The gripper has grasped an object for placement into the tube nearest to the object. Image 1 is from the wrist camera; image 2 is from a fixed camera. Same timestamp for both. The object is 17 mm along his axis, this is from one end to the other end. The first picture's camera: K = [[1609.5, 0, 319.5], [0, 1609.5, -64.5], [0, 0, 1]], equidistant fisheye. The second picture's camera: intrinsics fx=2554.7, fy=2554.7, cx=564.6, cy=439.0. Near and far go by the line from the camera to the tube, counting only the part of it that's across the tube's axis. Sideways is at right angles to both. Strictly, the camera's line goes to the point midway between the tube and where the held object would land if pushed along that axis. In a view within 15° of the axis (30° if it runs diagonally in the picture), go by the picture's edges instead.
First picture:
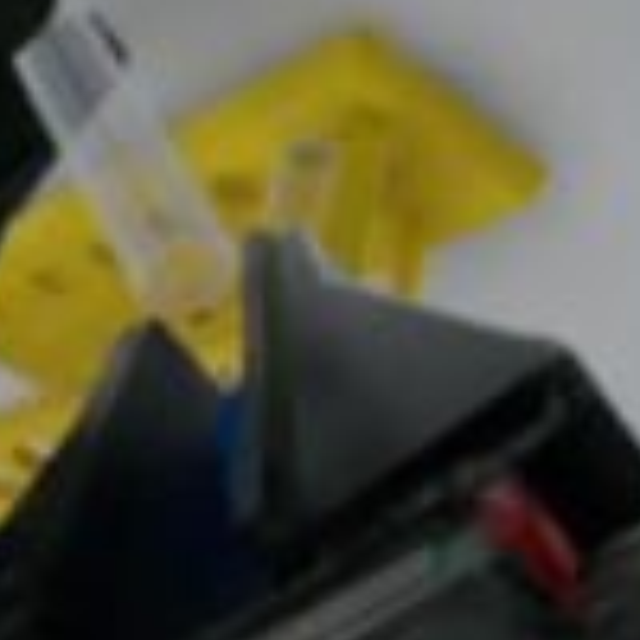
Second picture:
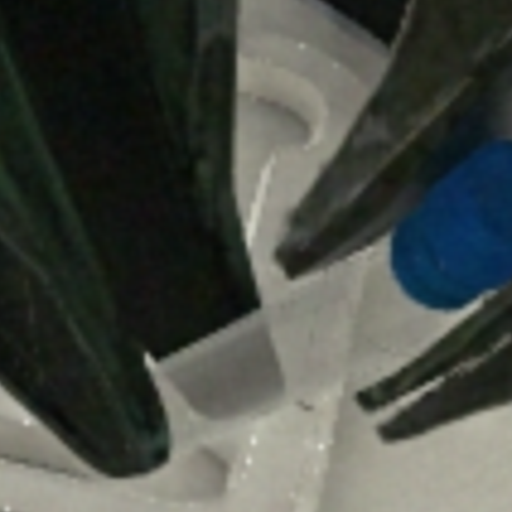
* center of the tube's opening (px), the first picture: [189, 274]
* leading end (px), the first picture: [262, 403]
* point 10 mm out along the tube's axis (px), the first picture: [226, 336]
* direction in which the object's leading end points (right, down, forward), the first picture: [-0.30, -0.51, 0.81]
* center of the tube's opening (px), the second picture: [395, 300]
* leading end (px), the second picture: [427, 267]
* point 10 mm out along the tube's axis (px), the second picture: [445, 276]
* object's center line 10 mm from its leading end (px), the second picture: [482, 227]
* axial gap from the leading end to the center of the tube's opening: 15.5 mm
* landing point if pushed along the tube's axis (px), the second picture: [350, 305]
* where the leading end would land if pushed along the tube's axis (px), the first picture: [203, 306]
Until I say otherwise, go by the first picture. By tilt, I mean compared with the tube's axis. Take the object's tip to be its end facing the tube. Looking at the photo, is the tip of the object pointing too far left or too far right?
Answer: It's pointing too far right.
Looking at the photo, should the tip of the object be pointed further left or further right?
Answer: It should be pointed further left.
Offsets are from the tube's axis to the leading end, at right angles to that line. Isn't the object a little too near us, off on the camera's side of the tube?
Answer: No
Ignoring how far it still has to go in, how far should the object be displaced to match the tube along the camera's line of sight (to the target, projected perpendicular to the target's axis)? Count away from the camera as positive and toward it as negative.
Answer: -5.9 mm
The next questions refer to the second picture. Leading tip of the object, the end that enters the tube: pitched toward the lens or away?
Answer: Toward the lens
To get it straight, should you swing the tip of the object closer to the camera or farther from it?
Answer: farther
